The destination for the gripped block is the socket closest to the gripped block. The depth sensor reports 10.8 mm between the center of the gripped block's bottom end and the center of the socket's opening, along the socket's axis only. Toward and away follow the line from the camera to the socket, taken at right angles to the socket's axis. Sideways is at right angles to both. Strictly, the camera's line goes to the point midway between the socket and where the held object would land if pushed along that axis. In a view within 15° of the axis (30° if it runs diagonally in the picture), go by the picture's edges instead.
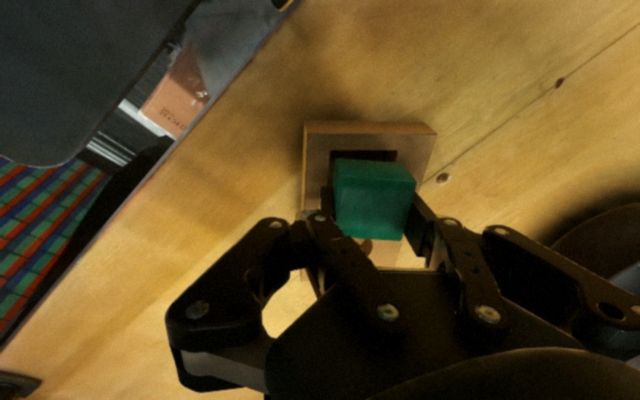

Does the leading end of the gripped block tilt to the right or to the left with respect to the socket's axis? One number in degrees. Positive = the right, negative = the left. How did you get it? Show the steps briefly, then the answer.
Leading end at (364, 188)
20 mm back along its center line: (370, 205)
If it were straight, that would be at (373, 209)
The difference has a component of 1.3 px to the left
At about 1.86 px/mm, that's 1.3 / 1.86 = 0.7 mm
Its back end leans asin(0.7 / 20) = 2° that way, so its leading end points to the right
Answer: 2

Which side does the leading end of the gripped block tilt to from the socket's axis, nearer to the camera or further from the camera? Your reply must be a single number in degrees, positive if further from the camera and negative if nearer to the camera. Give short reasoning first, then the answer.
If it were straight, the gripped block would be seen about 38° from end-on
It's seen about 28° from end-on
Its back end leans 38 - 28 = 10° nearer to the camera, so its leading end points further from the camera
Answer: 10

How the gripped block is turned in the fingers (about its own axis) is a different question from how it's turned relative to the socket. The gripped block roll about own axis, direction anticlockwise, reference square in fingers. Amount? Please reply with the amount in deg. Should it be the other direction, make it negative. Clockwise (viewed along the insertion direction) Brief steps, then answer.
Across its leading end, its midline runs from (331, 186) to (396, 191)
Square in the fingers, that would run from (331, 187) to (396, 189)
So it's rolled about 2° clockwise
Answer: -2

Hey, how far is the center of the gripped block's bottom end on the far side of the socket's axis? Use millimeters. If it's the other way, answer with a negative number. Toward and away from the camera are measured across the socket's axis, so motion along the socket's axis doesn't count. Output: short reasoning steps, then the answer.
Leading end at (364, 188), socket at (359, 178)
Gap along the axis ≈ 10.8 mm
Pushed straight in, it lands at (360, 179)
Its miss has a component of 0.8 px further from the camera
Scale that way ≈ 1.29 px/mm
Offset = 0.8 / 1.29 = 0.6 mm
Answer: 0.6

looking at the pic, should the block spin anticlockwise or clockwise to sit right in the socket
anticlockwise

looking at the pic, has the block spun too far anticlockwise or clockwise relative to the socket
clockwise

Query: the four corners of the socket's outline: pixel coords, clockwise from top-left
(330, 150), (398, 150), (385, 202), (324, 204)

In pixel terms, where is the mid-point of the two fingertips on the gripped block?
(364, 201)

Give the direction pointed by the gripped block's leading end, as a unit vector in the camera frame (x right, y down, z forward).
[-0.03, -0.47, 0.88]
